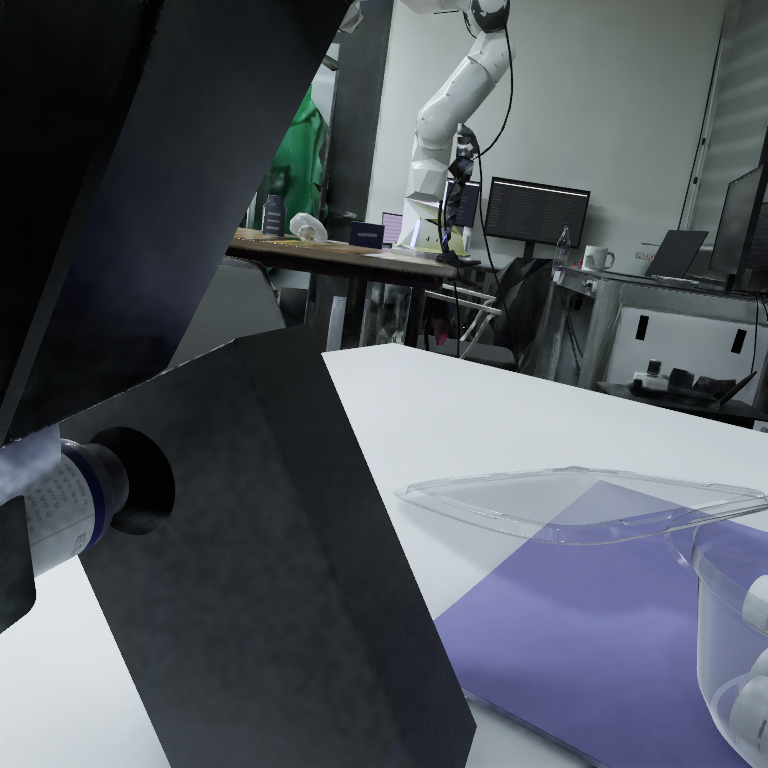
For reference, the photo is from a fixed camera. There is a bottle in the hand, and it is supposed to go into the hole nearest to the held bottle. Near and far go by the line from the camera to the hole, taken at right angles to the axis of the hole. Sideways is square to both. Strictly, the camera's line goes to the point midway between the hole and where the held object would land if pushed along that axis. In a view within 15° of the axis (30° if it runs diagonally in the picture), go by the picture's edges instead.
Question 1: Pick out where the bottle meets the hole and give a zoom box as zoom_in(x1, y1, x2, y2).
zoom_in(0, 360, 260, 620)
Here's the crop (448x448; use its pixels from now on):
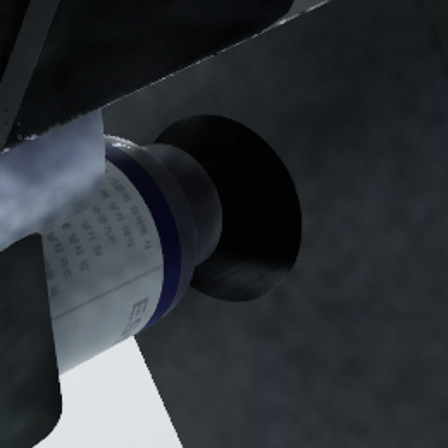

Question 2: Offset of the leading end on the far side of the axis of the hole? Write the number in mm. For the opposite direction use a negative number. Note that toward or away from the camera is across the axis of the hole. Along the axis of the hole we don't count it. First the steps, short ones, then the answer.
Leading end at [169, 206], hole at [219, 209]
Gap along the axis ≈ 4.8 mm
Pushed straight in, it lands at [197, 194]
Its miss has a component of 14.1 px further from the camera
Scale that way ≈ 6.12 px/mm
Offset = 14.1 / 6.12 = 2.3 mm
Answer: +2.3

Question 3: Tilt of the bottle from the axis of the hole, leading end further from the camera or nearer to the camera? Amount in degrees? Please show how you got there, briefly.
If it were straight, the bottle would be seen about 46° from end-on
It's seen about 47° from end-on
Its back end leans 47 - 46 = 1° further from the camera, so its leading end points nearer to the camera
Answer: nearer, 1°

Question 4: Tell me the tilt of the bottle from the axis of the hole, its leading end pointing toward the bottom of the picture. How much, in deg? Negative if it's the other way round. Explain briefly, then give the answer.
Leading end at [169, 206]
10 mm back along its center line: [105, 233]
If it were straight, that would be at [107, 233]
The difference has a component of 0.1 px toward the bottom of the picture
At about 8.67 px/mm, that's 0.1 / 8.67 = 0.0 mm
Its back end leans asin(0.0 / 10) = 0° that way
Answer: 0

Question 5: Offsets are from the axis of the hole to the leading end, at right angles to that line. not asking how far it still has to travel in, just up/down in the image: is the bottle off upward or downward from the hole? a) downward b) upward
b

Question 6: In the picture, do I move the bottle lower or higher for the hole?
Move it lower in the picture.

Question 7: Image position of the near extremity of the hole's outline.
[291, 177]

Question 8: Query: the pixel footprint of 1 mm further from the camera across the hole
6.2

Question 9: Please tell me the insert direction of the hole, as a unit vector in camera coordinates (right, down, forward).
[0.32, -0.18, 0.93]

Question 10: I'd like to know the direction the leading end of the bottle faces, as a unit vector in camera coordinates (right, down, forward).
[0.34, -0.19, 0.92]

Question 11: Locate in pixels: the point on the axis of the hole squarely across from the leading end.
[192, 221]
